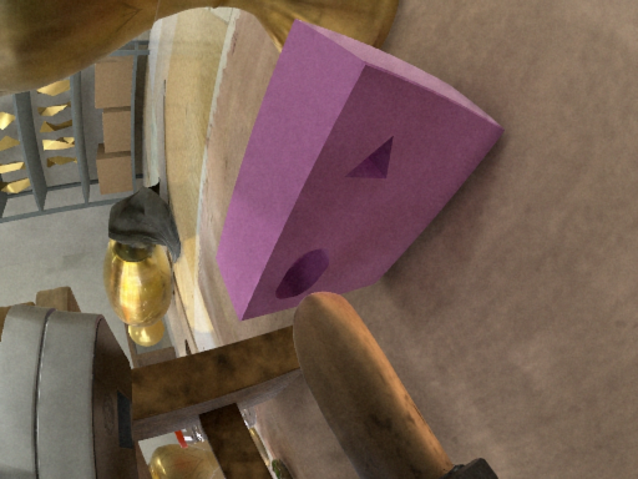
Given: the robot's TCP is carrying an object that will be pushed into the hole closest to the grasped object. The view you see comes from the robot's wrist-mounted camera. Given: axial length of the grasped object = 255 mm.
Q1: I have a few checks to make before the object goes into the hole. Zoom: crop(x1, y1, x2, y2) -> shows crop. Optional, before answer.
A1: crop(170, 149, 500, 479)
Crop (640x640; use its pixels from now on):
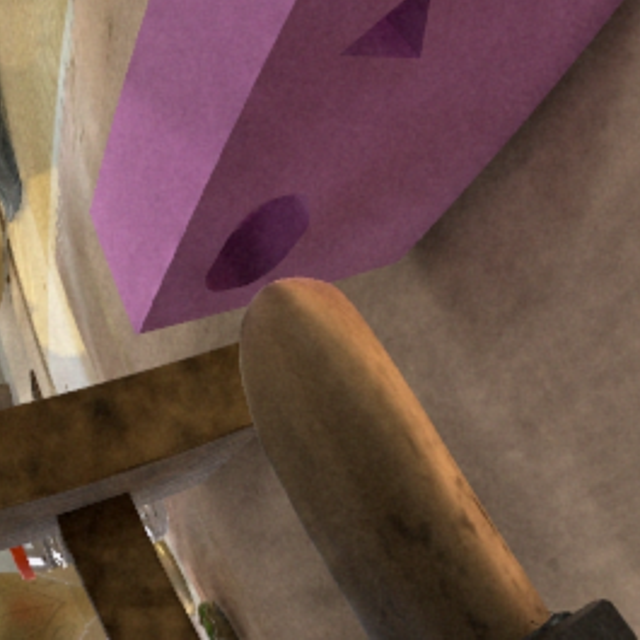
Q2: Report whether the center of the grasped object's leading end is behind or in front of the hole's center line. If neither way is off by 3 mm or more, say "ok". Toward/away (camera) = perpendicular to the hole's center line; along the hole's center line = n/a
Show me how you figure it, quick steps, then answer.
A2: Leading end at (267, 288), hole at (260, 246)
Gap along the axis ≈ 9.1 mm
Pushed straight in, it lands at (246, 249)
Its miss has a component of 4.2 px toward the viewer
Scale that way ≈ 2.09 px/mm
Offset = 4.2 / 2.09 = 2.0 mm
Final answer: ok
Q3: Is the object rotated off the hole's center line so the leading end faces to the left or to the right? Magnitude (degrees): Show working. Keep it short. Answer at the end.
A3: Leading end at (267, 288)
50 mm back along its center line: (405, 530)
If it were straight, that would be at (402, 532)
The difference has a component of 3.5 px to the right
At about 6.06 px/mm, that's 3.5 / 6.06 = 0.6 mm
Its rear end leans asin(0.6 / 50) = 1° that way, so its leading end points to the left
Final answer: 1 degree left
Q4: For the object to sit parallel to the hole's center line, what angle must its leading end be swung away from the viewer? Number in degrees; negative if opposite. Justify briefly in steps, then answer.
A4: If it were straight, the object would be seen about 70° from end-on
It's seen about 70° from end-on
Its rear end leans 70 - 70 = 0°
Final answer: 0
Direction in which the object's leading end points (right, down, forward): [-0.46, -0.75, 0.47]
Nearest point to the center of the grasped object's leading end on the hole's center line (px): (281, 285)
